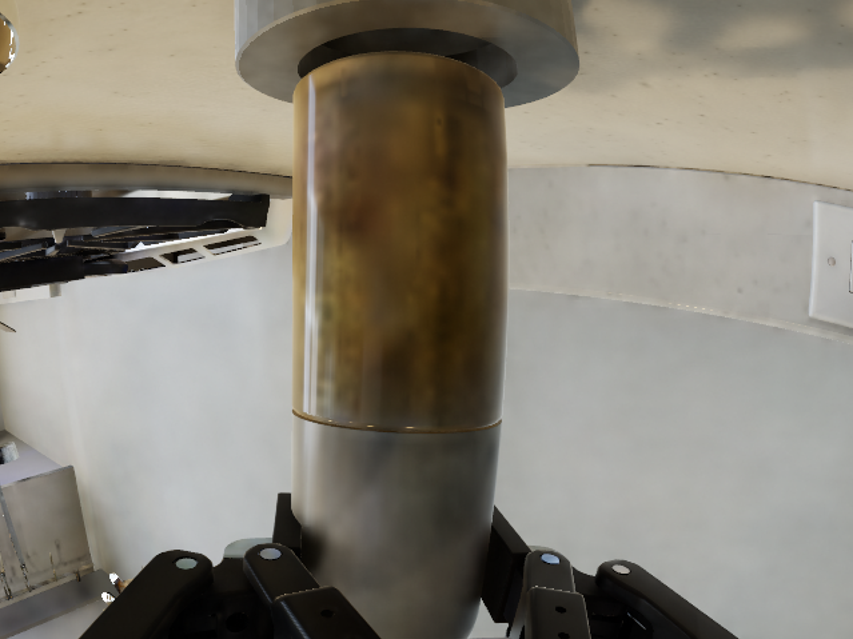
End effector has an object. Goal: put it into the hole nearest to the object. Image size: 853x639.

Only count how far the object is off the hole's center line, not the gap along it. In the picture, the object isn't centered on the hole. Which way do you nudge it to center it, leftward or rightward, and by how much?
Rightward, 3 mm
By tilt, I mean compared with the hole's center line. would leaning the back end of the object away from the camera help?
yes
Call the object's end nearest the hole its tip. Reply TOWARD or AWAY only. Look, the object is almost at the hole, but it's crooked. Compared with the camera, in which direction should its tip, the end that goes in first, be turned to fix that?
TOWARD
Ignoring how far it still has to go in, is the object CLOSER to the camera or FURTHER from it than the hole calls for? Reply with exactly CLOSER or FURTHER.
FURTHER
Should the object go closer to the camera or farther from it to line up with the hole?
Closer
